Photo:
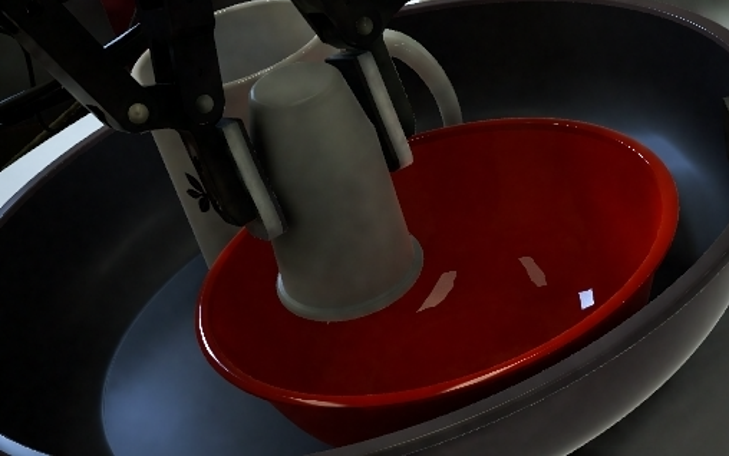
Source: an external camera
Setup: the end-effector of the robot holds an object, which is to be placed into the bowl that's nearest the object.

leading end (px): (351, 276)
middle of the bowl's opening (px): (431, 242)
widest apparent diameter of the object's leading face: 149 px
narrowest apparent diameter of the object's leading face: 85 px
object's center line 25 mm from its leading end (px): (332, 211)
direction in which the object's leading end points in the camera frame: [0.20, 0.83, 0.53]
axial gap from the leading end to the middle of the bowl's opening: 9 mm
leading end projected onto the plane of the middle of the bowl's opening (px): (360, 300)
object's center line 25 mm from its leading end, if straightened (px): (327, 209)
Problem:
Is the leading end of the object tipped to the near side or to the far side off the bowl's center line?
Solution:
far side
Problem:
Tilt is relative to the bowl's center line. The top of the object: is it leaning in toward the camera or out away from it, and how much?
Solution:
In toward the camera, 4 degrees
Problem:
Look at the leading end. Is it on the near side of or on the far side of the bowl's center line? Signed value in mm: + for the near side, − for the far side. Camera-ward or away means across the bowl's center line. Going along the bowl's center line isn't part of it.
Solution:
+20
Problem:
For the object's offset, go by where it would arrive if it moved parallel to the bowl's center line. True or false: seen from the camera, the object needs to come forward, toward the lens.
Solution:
False
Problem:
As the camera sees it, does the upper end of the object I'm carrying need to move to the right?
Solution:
No
